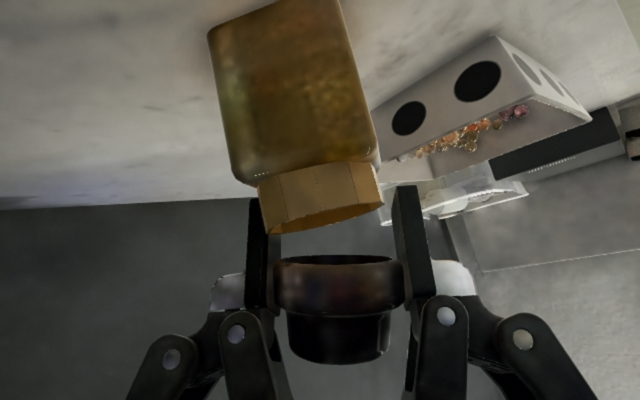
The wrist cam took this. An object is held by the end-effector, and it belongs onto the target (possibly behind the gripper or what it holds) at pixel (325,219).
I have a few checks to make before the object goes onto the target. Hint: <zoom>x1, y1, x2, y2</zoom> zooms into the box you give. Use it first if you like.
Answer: <zoom>230, 170, 460, 400</zoom>
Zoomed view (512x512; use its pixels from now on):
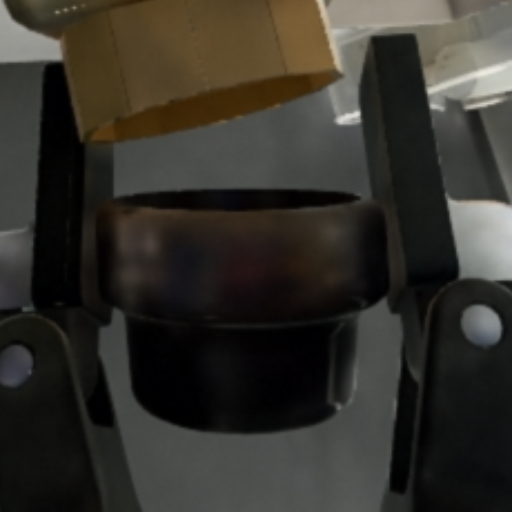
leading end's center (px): [237, 197]
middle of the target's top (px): [213, 109]
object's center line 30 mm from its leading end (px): [241, 391]
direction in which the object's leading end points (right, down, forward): [-0.01, -1.00, 0.08]
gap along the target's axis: 12.8 mm
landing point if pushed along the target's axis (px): [218, 119]

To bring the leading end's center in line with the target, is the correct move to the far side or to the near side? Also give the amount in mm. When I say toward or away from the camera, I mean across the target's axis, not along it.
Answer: Can't tell exactly from this view: probably between 19.0 mm to the near side and 7.0 mm to the near side. A closer look or another angle would help.

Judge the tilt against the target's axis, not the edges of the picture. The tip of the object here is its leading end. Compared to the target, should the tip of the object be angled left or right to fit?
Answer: Left.

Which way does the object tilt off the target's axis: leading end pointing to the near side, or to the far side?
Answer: near side

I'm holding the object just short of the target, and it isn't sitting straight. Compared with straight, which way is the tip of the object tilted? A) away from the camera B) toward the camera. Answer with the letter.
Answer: B
